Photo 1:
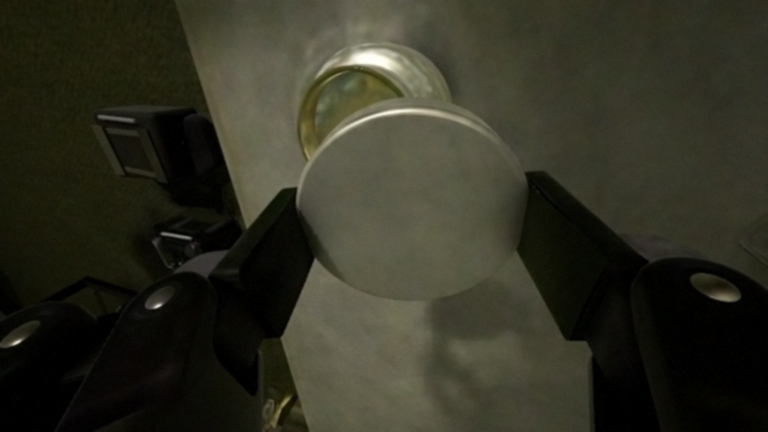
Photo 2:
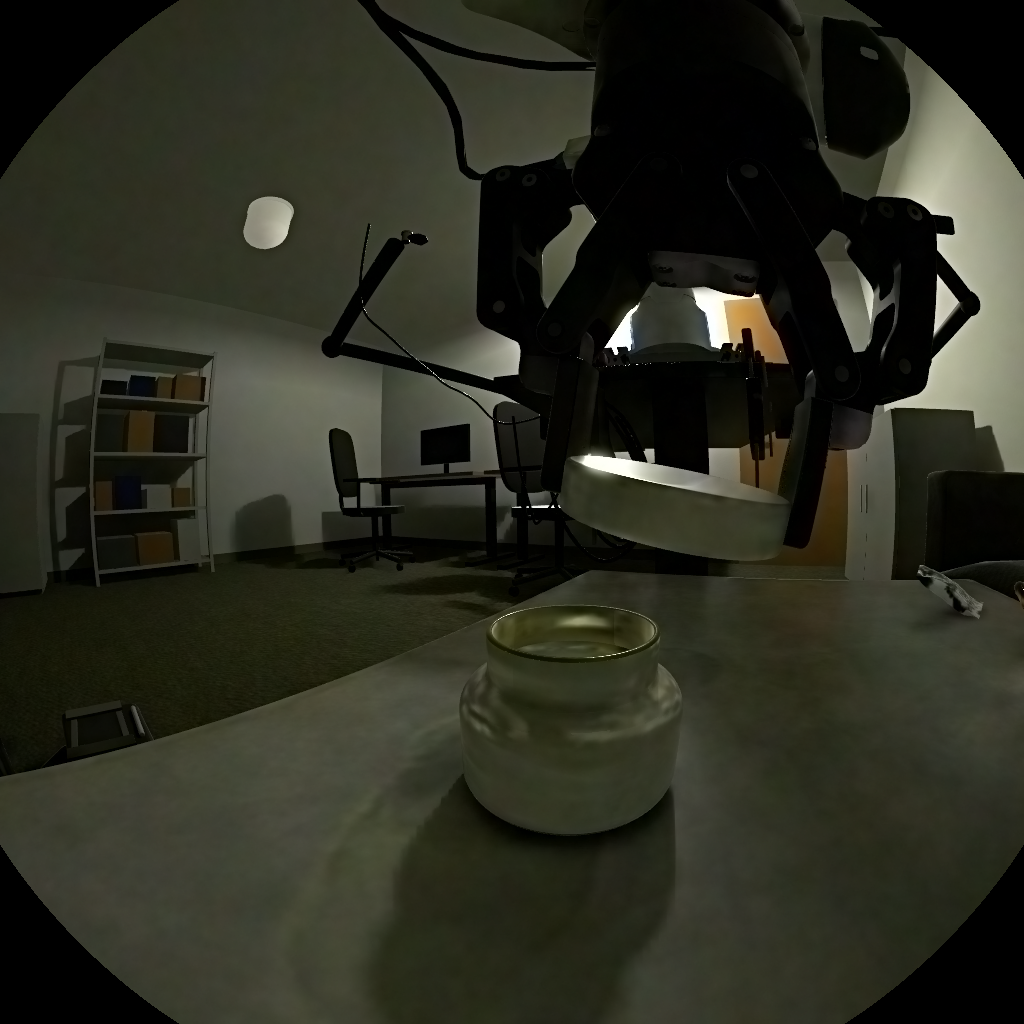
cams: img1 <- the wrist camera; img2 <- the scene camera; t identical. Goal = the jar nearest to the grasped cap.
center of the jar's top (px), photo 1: (353, 140)
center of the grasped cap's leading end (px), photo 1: (408, 204)
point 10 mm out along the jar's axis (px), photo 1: (344, 146)
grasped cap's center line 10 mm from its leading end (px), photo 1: (408, 223)
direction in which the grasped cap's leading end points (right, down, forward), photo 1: [0.08, -0.56, 0.82]
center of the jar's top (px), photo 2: (573, 626)
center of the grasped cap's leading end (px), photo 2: (671, 521)
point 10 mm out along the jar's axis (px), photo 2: (573, 598)
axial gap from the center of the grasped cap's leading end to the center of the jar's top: 36.9 mm
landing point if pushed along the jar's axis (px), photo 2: (665, 647)
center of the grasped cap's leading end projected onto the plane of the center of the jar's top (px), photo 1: (426, 168)
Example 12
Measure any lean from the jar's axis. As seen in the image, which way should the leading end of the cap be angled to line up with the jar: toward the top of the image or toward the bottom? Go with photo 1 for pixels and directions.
bottom
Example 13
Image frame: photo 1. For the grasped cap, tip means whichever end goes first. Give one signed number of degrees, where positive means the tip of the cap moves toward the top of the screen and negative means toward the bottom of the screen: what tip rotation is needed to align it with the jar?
-5
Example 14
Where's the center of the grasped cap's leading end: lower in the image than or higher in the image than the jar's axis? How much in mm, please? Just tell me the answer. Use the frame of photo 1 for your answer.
9.5 mm lower
